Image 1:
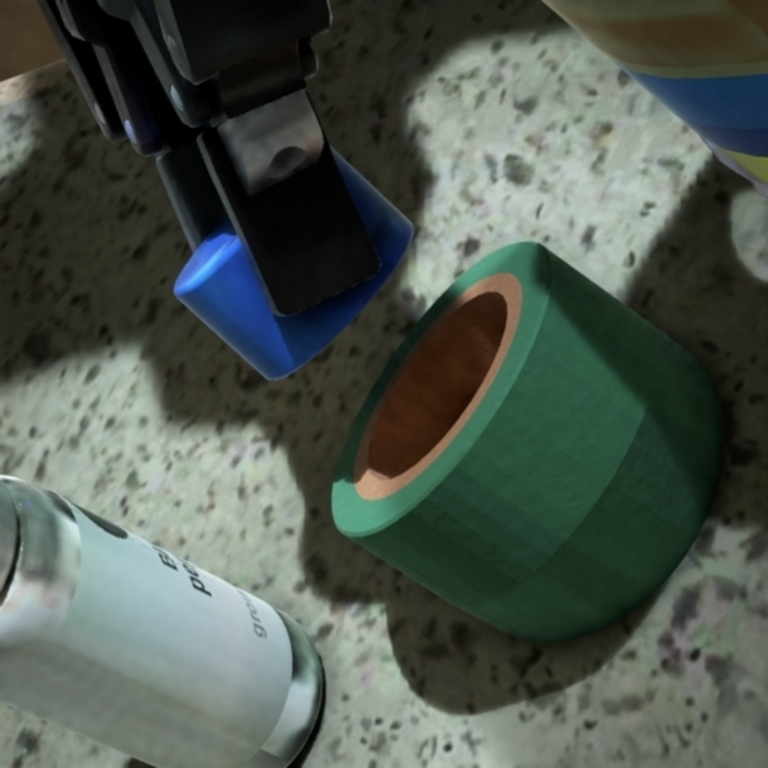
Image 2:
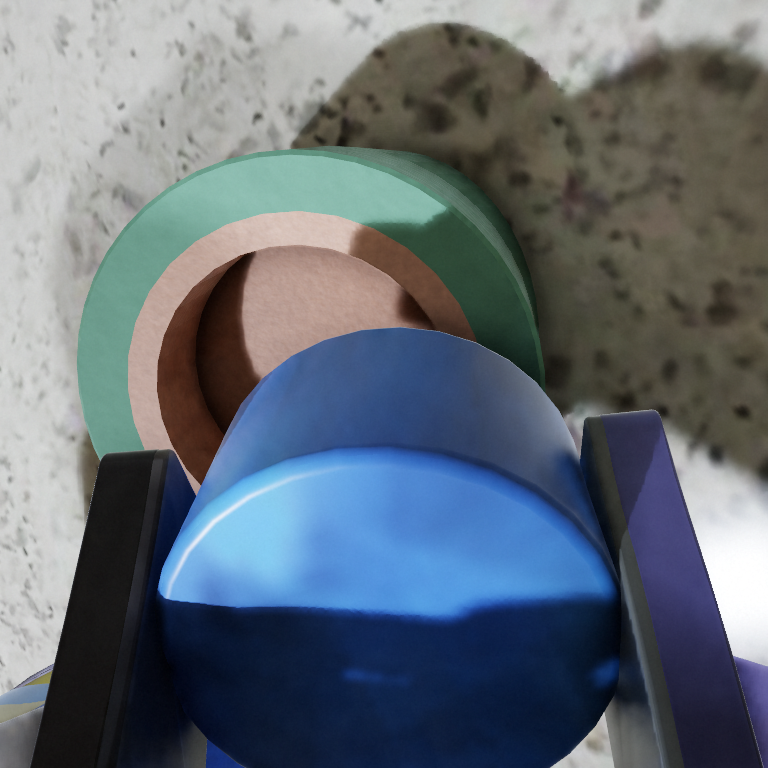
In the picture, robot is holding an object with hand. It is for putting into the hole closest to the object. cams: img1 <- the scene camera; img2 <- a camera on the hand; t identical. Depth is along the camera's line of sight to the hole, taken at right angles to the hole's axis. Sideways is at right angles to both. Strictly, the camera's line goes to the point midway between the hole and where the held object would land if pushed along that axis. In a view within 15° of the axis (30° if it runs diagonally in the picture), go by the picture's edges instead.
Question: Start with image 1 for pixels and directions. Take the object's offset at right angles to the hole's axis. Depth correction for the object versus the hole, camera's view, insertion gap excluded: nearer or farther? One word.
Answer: nearer
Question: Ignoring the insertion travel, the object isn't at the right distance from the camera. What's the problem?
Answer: It's too far from the camera.
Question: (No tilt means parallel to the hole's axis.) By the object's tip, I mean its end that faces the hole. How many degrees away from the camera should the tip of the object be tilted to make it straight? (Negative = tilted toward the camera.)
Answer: 5°
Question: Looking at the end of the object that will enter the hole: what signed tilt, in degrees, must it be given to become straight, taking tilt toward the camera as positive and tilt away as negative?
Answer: -5°
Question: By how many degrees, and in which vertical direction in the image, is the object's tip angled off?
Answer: 8° down
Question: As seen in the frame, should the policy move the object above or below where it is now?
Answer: Below
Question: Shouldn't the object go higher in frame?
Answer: No
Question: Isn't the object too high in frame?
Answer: Yes
